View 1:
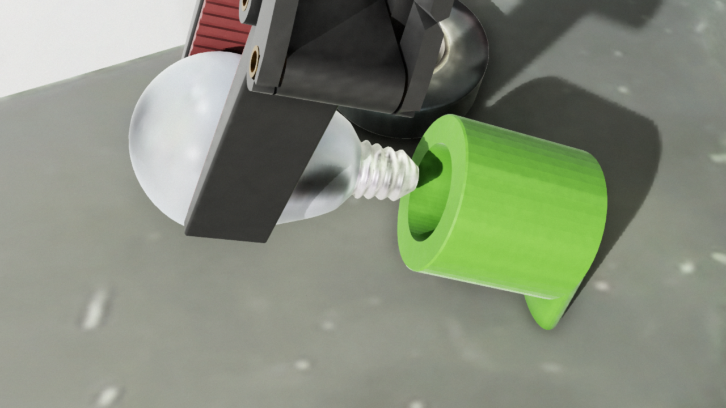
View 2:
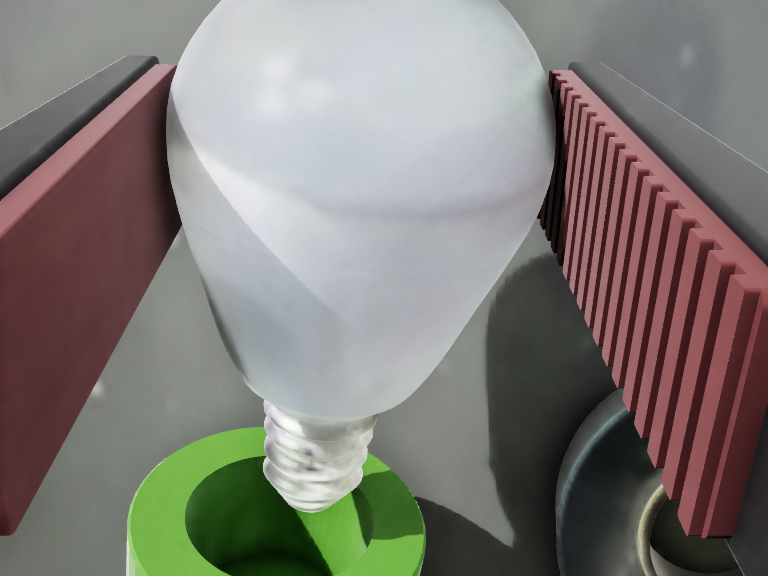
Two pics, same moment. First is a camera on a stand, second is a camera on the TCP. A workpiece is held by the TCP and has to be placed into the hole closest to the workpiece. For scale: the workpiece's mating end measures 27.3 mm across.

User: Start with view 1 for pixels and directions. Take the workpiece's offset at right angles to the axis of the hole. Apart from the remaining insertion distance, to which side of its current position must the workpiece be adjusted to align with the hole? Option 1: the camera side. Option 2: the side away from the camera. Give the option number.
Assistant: 1
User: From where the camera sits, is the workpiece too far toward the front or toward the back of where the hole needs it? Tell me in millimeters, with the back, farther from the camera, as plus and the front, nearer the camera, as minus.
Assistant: +3 mm
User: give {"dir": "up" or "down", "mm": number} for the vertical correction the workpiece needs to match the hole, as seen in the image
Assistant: {"dir": "down", "mm": 3}
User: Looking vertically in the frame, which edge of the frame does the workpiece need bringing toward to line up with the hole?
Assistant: The bottom edge
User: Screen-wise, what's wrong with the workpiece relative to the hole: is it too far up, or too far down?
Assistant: It's too far up on the screen.
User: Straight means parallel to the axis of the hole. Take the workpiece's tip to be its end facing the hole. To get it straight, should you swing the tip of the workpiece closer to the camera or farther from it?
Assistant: farther
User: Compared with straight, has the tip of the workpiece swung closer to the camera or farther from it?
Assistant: closer
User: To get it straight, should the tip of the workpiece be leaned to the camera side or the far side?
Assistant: Lean it 3° to the far side.
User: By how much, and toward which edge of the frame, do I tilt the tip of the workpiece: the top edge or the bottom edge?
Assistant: 4° toward the bottom edge
